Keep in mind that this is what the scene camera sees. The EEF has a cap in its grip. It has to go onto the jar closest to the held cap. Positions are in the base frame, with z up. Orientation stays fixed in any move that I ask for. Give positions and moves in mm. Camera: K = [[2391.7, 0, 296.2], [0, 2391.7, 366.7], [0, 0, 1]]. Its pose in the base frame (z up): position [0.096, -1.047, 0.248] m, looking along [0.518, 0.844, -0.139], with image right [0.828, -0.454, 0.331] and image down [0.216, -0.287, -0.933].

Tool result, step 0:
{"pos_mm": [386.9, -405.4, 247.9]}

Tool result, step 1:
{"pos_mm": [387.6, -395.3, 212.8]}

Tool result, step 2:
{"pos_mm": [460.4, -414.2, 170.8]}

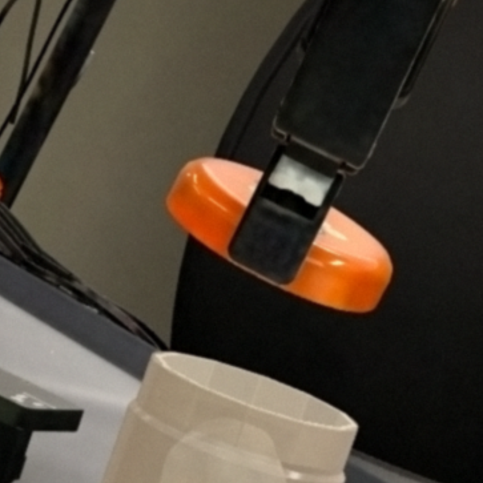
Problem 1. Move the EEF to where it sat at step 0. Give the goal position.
[386.9, -405.4, 247.9]
